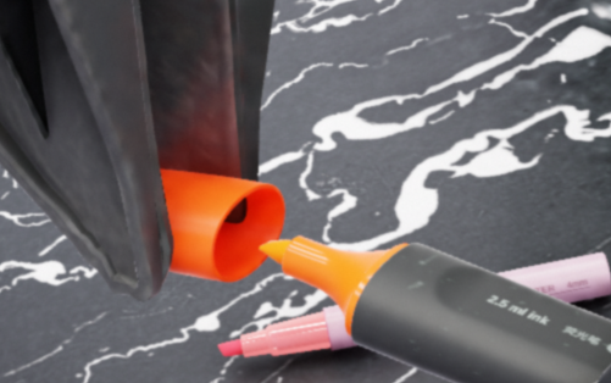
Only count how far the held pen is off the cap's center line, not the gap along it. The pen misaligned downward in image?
Yes
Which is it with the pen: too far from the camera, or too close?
Too close to the camera, 3 mm.
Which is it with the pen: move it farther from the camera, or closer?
Move it farther from the camera, 3 mm.
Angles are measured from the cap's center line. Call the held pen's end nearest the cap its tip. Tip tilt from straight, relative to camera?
5.8° toward the camera.
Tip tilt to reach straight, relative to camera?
5.8° away from the camera.
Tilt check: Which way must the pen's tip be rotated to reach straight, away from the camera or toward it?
The tip must be rotated 5.8° away from the camera.
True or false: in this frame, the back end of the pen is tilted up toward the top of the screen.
False
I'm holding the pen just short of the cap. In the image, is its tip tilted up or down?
Up
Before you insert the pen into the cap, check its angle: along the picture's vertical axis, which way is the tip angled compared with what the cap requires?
Up
